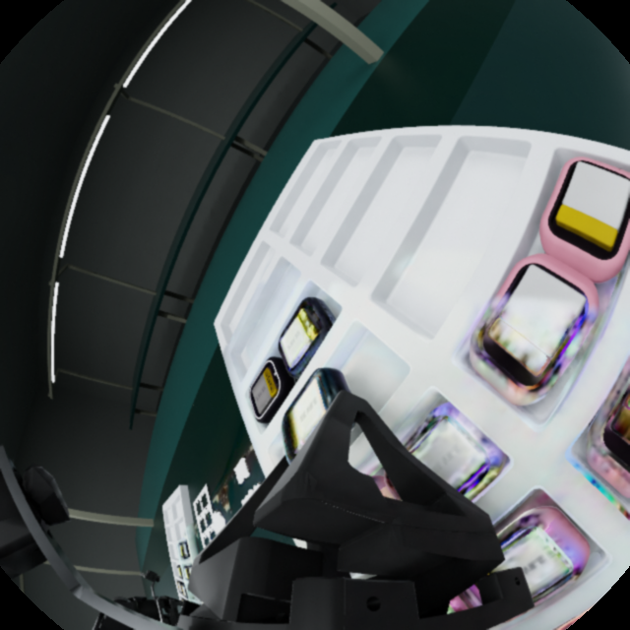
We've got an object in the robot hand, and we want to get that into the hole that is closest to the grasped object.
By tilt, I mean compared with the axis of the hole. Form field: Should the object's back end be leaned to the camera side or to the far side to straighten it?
The back end should be leaned 9° to the camera side.
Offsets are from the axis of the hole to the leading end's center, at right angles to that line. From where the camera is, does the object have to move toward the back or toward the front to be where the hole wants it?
back
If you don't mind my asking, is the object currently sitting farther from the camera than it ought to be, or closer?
closer
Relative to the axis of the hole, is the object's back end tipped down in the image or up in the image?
Up
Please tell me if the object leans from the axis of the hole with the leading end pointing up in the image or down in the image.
Down
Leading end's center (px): [324, 422]
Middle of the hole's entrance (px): [321, 422]
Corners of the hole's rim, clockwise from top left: [356, 314], [413, 370], [290, 507], [266, 449]
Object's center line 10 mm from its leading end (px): [308, 418]
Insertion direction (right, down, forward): [0.77, 0.26, 0.59]
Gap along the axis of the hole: 6 mm
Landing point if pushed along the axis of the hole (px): [332, 422]
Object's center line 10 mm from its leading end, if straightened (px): [309, 421]
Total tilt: 14°
